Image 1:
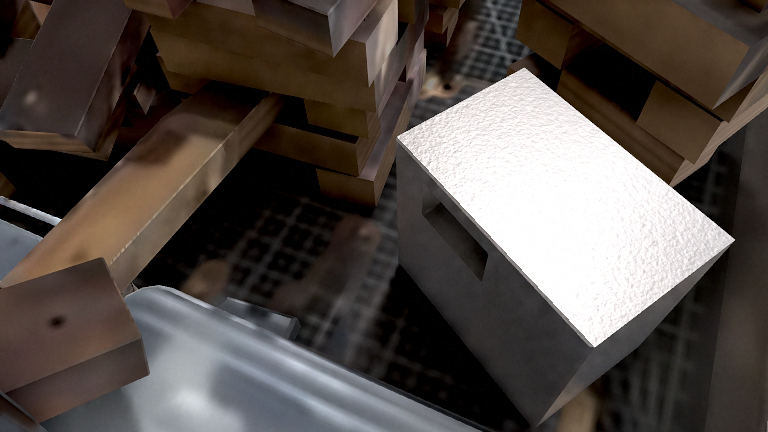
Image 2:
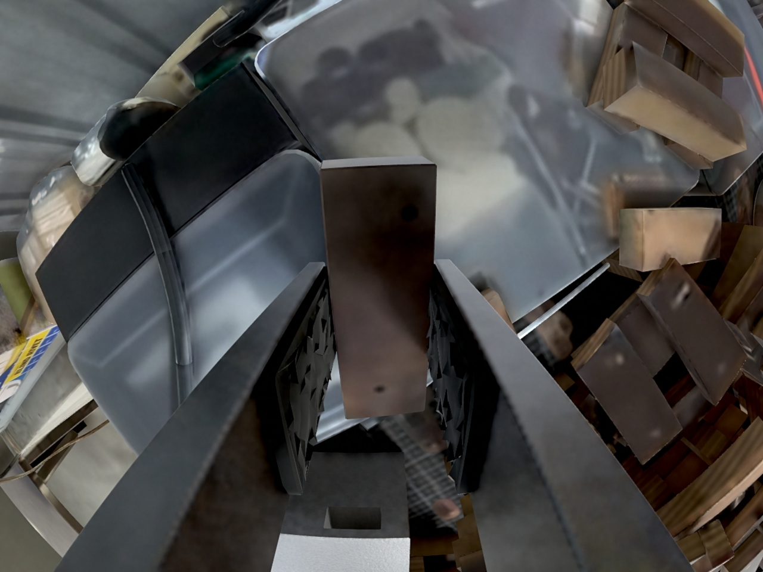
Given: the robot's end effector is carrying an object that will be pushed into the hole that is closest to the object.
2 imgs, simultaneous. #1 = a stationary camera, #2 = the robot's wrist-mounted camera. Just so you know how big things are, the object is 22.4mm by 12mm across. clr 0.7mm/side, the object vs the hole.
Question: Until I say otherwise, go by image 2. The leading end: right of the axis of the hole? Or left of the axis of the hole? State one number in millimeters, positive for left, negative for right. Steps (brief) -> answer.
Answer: Leading end at (382, 401), hole at (353, 518)
Gap along the axis ≈ 68.7 mm
Pushed straight in, it lands at (387, 545)
Its miss has a component of 32.4 px right
Scale that way ≈ 2.46 px/mm
Offset = 32.4 / 2.46 = 13.2 mm
Answer: -13.2
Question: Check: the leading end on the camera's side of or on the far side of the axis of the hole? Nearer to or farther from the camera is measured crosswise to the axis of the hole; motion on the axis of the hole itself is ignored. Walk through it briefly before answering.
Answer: Image 2: leading end at (382, 401), hole at (353, 518)
Image 1: leading end at (126, 313), hole at (452, 232)
Let g be the gap along the axis, d the offset away from image 2's camera, and s the offset to the right in image 2
s ≈ 13.1 mm
In image 2 it looks 32.8 mm out along the axis: 0.67 g + 0.75 d - 0.04 s = 32.8
In image 1 it looks 60.8 mm out along the axis: 0.93 g + 0.32 d + 0.19 s = 60.8
Solving: g = 68.5 mm, d = -16.7 mm
Answer: Camera's side
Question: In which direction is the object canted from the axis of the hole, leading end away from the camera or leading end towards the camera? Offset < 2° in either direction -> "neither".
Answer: Away
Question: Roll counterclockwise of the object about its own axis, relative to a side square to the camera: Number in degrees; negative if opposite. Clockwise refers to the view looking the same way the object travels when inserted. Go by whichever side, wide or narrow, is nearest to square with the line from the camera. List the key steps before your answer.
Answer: Across its leading end, its midline runs from (344, 405) to (420, 397)
Square to the camera, that would run from (344, 402) to (421, 400)
So it's rolled about 6° counterclockwise
Answer: 6
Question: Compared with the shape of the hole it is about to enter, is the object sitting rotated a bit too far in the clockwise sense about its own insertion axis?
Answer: No
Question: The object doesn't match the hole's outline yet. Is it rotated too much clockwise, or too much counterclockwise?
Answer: It's rotated too much counterclockwise.
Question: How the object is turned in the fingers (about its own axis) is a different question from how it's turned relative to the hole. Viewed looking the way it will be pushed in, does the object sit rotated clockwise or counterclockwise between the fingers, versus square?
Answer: counterclockwise
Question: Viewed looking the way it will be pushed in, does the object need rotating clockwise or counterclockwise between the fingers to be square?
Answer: clockwise
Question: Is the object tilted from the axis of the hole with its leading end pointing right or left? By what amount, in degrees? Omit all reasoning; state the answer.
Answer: 1° right
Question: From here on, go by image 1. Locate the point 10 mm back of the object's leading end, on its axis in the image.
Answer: (69, 335)
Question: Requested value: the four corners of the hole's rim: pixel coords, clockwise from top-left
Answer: (423, 182), (488, 253), (481, 282), (421, 214)
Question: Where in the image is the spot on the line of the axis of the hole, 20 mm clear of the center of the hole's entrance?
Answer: (382, 276)
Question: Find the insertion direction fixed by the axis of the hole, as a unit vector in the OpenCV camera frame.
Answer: [0.82, -0.48, 0.29]
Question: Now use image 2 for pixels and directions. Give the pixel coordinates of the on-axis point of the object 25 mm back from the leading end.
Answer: (380, 332)
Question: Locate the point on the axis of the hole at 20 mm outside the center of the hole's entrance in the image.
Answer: (349, 485)
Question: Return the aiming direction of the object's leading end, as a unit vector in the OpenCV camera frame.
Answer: [0.02, 0.88, 0.47]
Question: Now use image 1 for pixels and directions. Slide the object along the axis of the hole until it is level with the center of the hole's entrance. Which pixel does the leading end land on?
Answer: (416, 151)
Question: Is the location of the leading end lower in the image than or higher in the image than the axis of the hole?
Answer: Higher
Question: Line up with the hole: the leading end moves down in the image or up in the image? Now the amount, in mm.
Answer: 20.2 mm down
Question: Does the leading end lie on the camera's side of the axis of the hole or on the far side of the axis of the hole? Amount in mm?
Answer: 6.3 mm to the camera's side
